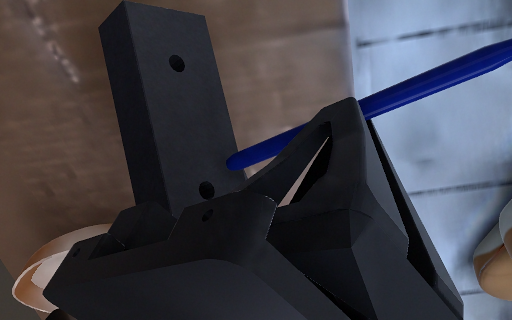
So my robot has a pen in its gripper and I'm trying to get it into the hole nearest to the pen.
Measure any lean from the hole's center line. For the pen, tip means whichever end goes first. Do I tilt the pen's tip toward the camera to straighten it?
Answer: No.
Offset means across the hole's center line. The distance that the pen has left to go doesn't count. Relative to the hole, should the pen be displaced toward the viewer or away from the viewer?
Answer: Toward the viewer
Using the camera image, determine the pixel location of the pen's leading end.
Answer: (230, 164)
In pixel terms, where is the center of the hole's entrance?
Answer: (206, 190)
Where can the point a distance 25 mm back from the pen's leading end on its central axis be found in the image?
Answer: (272, 147)
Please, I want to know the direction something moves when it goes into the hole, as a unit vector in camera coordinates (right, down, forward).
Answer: [-0.67, 0.26, 0.69]
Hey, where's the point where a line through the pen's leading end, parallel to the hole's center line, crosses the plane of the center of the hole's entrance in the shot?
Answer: (219, 169)
